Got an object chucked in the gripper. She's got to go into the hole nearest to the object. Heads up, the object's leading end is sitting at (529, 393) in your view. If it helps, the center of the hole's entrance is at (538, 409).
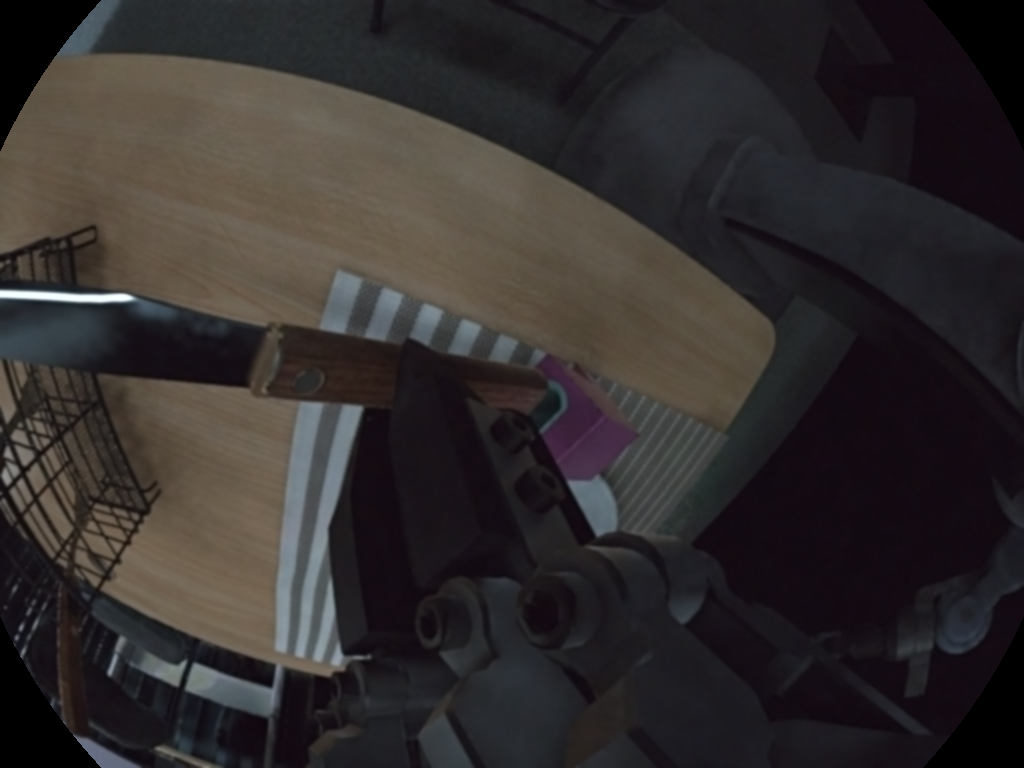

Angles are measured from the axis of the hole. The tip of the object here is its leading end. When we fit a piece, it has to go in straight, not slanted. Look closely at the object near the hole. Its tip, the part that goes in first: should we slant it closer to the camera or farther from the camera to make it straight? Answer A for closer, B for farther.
A
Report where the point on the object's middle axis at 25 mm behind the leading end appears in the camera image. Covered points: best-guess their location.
(491, 388)
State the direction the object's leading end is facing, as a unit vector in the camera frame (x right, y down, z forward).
[0.52, 0.08, 0.85]
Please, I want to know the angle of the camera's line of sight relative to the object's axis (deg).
29
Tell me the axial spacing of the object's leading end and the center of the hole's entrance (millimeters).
8.9
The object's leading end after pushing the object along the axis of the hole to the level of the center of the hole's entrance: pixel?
(540, 398)
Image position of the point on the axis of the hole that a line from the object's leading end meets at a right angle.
(527, 405)
